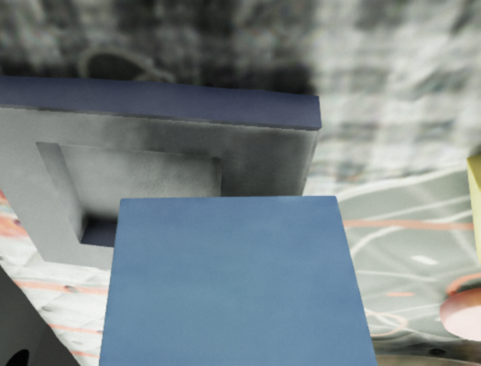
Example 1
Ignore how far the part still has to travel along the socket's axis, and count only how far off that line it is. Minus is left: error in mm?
32 mm
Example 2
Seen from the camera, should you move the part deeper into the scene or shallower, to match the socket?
Deeper
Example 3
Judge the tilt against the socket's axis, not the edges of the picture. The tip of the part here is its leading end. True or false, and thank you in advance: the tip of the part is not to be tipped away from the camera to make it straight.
False
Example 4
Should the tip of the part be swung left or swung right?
It should be swung right.
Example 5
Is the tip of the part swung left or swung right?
It's swung left.
